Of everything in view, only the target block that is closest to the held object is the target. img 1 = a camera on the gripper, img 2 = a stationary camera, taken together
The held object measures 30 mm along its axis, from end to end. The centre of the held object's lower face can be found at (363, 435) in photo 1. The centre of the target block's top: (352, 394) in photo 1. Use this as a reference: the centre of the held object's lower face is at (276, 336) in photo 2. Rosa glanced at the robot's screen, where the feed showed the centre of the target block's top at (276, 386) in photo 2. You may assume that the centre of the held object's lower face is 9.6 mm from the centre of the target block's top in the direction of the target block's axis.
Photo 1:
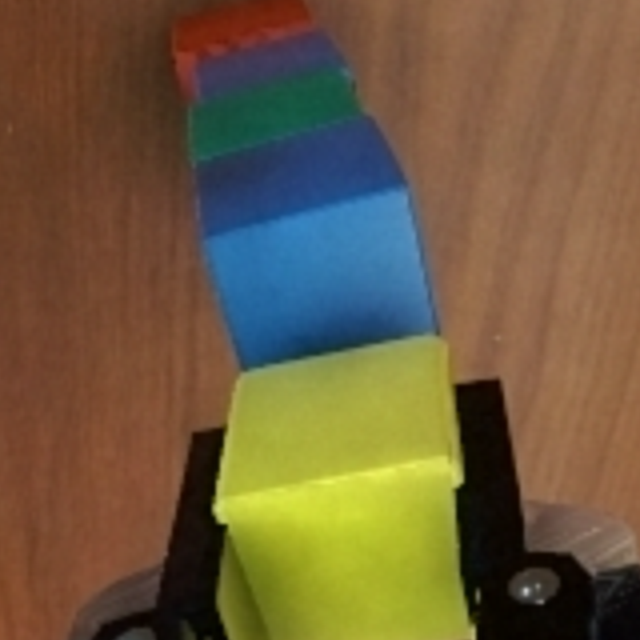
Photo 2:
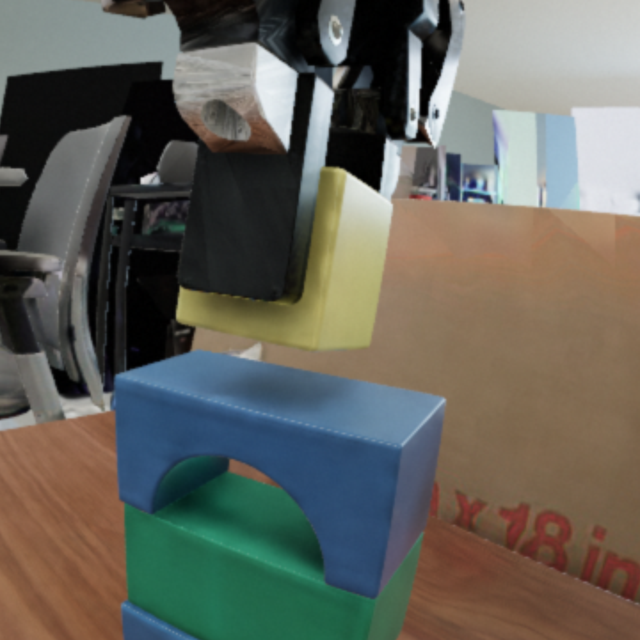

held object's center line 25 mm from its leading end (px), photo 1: (361, 550)
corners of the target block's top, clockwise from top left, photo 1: (197, 242), (409, 183), (480, 519), (306, 569)
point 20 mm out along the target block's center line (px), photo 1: (377, 475)
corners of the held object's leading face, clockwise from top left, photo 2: (170, 322), (250, 324), (371, 349), (314, 354)
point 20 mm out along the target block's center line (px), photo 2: (281, 282)
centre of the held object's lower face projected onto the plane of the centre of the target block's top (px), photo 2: (274, 385)
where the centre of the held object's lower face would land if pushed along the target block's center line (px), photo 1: (352, 398)
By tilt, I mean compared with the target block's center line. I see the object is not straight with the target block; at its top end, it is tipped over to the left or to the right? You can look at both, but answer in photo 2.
It is tipped to the right.
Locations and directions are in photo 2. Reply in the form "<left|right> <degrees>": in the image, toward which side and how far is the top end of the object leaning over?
right 7
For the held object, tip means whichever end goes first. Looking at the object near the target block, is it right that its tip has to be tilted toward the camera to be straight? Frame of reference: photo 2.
No
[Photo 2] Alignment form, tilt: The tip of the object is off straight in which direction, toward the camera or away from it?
The tip is off straight by 7° toward the camera.
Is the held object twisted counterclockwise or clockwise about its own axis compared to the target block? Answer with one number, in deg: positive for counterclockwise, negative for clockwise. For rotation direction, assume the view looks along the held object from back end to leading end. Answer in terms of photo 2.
1
